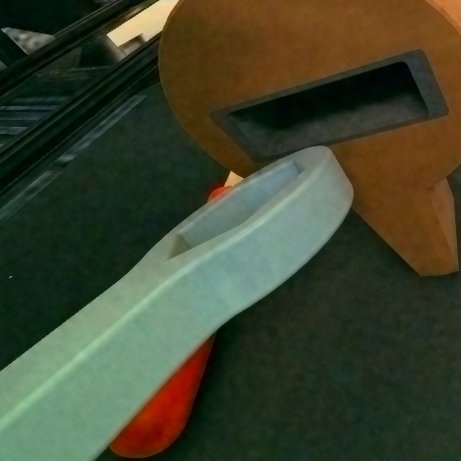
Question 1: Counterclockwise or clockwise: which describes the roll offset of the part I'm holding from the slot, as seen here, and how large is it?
Counterclockwise, 12.6°.
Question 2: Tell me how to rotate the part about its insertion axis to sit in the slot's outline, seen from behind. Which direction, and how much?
Clockwise, 12.6 degrees
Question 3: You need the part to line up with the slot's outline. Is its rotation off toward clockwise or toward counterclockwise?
It's off toward counterclockwise.
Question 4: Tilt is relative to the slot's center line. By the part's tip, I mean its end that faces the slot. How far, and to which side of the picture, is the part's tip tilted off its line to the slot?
26.6° to the right
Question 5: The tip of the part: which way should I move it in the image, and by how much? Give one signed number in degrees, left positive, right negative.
26.6°
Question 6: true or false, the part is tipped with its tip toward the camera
false
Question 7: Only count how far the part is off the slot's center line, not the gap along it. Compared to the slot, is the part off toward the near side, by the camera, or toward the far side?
Toward the far side, 14.1 mm.
